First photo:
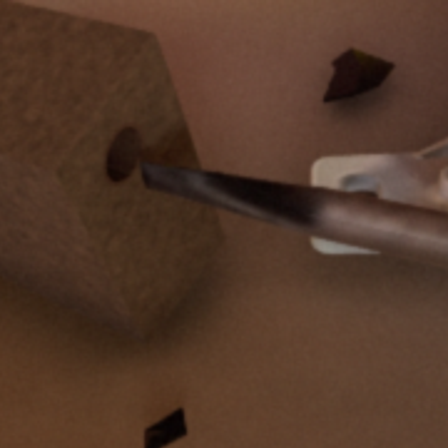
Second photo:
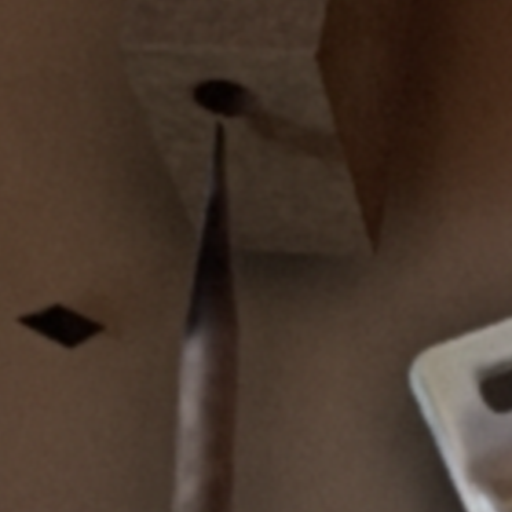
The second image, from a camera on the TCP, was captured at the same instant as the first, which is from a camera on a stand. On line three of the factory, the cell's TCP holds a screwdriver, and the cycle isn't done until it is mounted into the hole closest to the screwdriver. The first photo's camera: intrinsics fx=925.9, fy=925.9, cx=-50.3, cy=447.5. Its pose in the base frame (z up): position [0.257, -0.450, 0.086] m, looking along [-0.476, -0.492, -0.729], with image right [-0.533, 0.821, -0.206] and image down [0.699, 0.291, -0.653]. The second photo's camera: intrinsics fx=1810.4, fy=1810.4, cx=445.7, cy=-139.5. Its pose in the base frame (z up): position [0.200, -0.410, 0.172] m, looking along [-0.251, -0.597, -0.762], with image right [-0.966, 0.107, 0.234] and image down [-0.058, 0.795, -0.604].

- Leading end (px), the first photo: (143, 174)
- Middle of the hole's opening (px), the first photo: (124, 154)
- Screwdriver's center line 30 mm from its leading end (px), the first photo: (433, 237)
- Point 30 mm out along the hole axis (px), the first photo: (387, 240)
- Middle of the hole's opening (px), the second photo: (225, 98)
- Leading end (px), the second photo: (220, 131)
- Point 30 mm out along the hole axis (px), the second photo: (151, 416)
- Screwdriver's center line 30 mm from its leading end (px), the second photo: (205, 462)
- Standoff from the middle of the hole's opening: 2 mm
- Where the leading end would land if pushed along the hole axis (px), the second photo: (225, 110)
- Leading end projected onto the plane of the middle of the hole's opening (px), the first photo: (127, 169)
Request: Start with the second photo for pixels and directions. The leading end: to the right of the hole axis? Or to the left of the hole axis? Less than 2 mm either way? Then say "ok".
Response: ok
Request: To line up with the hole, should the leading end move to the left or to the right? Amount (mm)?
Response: 0 mm
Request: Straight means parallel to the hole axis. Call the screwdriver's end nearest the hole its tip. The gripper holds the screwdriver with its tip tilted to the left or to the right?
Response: The tip is tilted to the left.
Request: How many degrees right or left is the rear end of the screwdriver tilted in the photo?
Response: 9° right.
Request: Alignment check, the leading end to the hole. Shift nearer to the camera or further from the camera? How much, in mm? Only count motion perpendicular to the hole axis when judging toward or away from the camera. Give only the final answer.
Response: Nearer, 2 mm
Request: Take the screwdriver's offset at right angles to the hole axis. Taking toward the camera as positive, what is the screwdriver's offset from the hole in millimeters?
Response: -2 mm
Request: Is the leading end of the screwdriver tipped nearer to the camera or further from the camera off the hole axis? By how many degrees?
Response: Nearer, 1°
